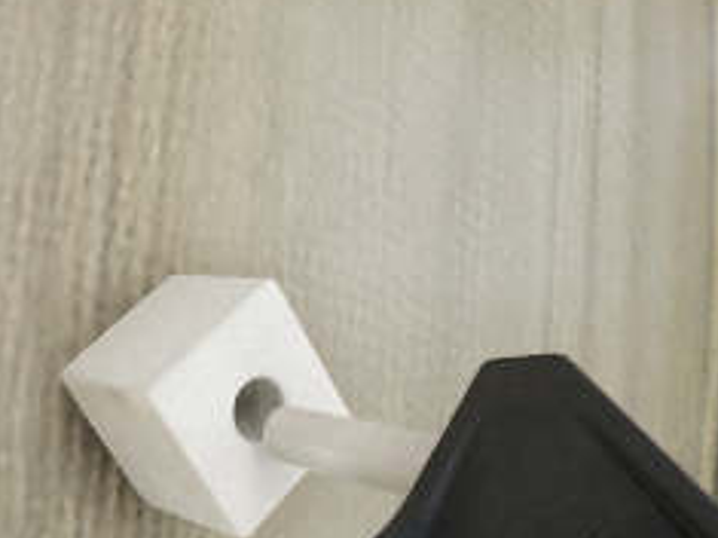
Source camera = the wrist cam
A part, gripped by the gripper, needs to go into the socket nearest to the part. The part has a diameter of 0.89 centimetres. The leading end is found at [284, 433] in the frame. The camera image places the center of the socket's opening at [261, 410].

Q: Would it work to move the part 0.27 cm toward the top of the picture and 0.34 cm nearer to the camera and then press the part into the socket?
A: Yes. It's already straight, so go ahead.
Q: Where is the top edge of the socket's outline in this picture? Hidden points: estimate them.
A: [268, 377]
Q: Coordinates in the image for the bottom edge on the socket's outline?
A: [254, 443]
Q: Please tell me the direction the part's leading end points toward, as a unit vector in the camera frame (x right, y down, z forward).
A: [-0.71, -0.02, 0.70]
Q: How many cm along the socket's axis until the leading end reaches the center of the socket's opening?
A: 0.22 cm
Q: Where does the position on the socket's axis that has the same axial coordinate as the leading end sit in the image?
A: [270, 412]
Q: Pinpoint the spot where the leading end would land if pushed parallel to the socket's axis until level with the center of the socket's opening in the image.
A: [274, 431]
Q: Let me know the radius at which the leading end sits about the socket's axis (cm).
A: 0.44
